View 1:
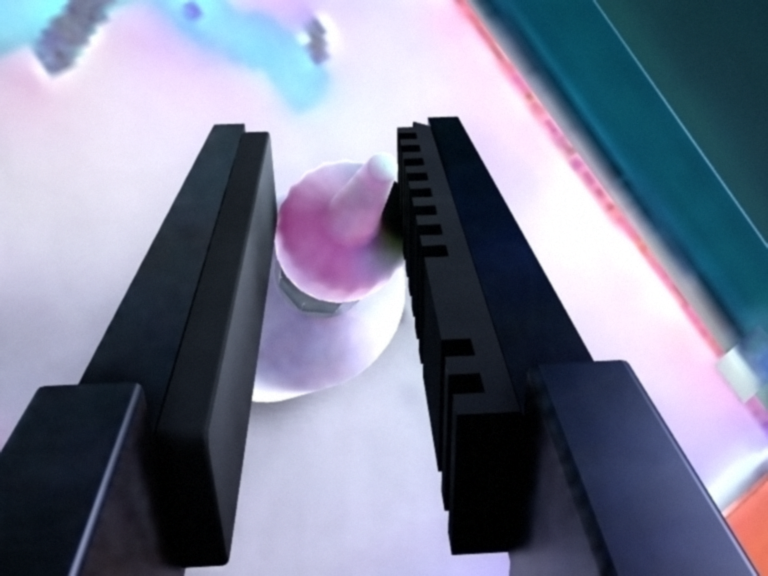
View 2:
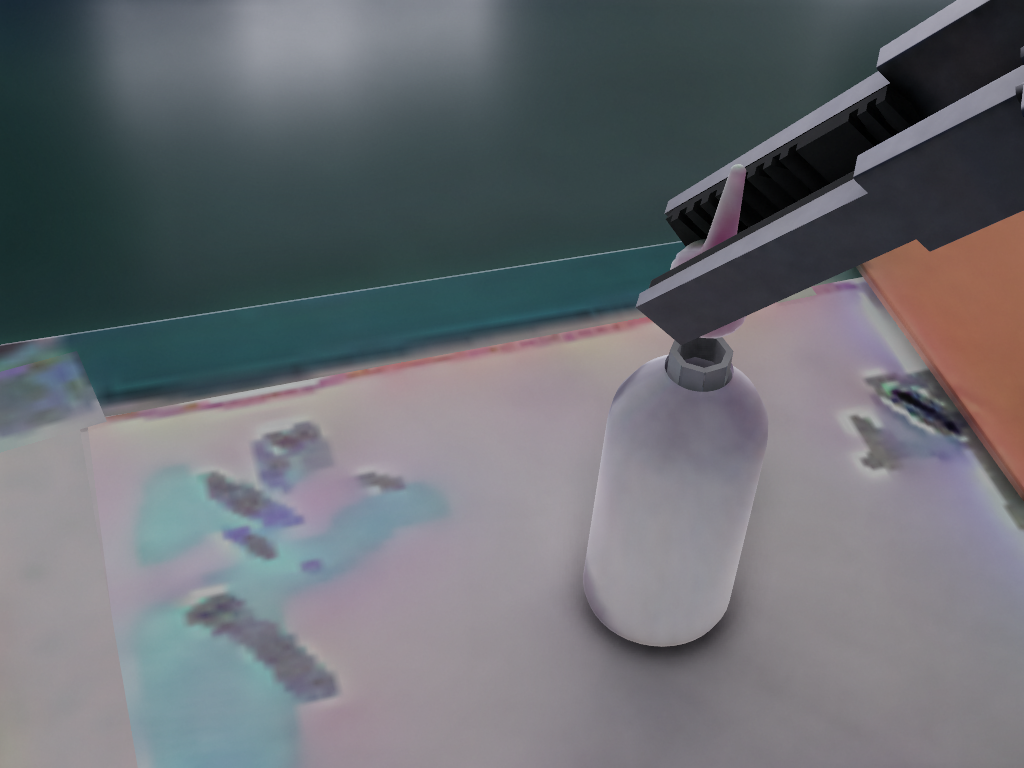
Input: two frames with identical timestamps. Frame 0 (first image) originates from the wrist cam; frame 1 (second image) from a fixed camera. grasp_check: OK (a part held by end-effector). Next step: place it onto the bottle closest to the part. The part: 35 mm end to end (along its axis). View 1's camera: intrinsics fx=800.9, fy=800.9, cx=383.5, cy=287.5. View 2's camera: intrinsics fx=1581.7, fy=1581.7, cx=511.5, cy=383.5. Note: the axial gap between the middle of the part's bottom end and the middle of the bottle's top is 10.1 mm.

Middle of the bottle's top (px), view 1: (323, 264)
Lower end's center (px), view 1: (337, 240)
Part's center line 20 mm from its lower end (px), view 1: (356, 204)
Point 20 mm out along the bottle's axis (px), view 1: (341, 226)
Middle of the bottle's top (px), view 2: (701, 351)
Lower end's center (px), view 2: (704, 310)
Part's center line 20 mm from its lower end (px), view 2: (722, 232)
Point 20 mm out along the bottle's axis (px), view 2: (714, 274)
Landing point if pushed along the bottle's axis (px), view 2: (698, 347)
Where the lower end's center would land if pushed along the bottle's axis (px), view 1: (328, 258)

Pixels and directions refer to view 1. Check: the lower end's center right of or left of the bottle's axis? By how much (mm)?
Right, 0.7 mm

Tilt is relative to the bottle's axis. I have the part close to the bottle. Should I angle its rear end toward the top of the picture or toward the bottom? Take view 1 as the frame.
Top

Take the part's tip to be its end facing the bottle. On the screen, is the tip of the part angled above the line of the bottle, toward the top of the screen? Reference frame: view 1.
Yes

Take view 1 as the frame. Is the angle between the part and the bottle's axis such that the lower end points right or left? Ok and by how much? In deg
Right, 1°

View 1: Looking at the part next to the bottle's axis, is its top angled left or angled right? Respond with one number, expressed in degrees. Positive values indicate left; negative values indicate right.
1

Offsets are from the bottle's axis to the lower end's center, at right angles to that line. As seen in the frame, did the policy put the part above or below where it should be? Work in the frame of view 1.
Above

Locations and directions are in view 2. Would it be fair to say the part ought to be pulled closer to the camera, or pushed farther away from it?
pulled

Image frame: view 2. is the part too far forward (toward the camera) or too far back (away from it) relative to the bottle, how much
too far back, 0.8 mm

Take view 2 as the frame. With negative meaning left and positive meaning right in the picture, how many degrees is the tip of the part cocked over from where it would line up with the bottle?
-3°

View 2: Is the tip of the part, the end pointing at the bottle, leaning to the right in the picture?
No
